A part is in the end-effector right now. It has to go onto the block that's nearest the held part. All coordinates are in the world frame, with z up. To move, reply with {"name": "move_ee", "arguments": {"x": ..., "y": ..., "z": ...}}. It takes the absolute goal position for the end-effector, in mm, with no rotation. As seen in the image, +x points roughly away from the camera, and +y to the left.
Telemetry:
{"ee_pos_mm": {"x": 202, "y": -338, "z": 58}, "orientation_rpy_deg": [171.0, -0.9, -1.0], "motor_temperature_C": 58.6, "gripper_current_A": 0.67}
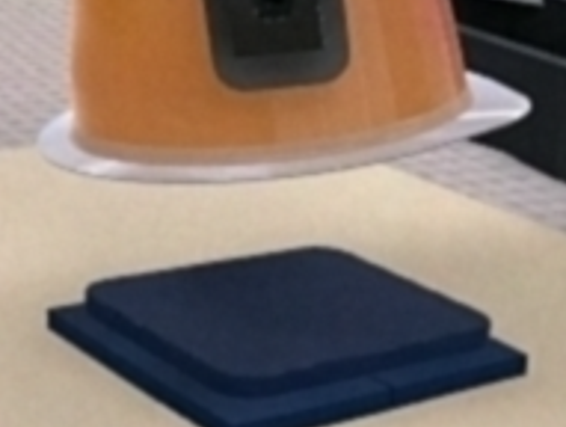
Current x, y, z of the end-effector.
{"x": 202, "y": -338, "z": 58}

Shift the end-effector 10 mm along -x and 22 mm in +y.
{"name": "move_ee", "arguments": {"x": 192, "y": -316, "z": 58}}
